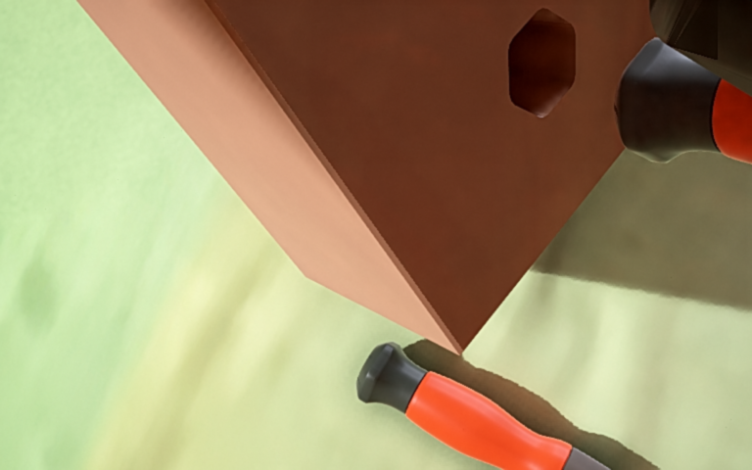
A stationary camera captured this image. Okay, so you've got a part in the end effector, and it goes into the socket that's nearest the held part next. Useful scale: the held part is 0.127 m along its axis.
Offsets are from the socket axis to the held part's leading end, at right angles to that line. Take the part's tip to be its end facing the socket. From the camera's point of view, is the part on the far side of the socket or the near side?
The near side
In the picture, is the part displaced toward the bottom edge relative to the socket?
Yes
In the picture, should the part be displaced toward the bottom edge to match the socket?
No
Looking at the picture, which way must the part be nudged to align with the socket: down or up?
Up
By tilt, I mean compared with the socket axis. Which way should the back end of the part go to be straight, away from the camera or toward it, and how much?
Toward the camera, 2 degrees.
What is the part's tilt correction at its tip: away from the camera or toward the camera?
The tip needs 2° away from the camera.
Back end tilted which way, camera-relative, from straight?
Away from the camera.
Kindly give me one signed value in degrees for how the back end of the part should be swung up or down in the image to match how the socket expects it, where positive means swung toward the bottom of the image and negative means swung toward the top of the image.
+4°
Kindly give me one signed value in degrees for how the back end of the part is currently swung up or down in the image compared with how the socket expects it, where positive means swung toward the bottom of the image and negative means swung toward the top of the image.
-4°
